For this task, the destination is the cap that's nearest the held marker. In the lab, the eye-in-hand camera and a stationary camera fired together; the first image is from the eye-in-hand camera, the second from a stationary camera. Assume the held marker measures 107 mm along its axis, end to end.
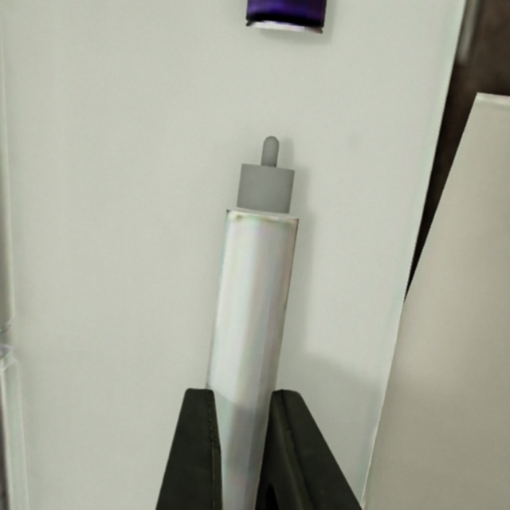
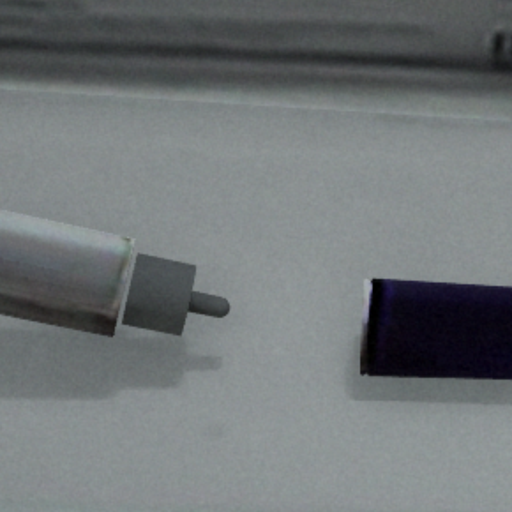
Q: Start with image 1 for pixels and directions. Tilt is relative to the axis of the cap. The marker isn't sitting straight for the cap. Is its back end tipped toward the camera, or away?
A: Toward
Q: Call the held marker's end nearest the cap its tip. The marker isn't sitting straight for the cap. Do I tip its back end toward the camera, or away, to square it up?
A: Away
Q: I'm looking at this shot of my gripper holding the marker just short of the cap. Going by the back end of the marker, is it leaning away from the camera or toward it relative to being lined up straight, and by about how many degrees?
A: Toward the camera, 15°
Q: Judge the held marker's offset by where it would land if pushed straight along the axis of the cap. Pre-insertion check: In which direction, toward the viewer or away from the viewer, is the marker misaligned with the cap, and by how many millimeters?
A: Toward the viewer, 2.4 mm
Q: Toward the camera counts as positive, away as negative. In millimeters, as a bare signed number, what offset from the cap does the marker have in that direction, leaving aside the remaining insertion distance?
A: 2.4
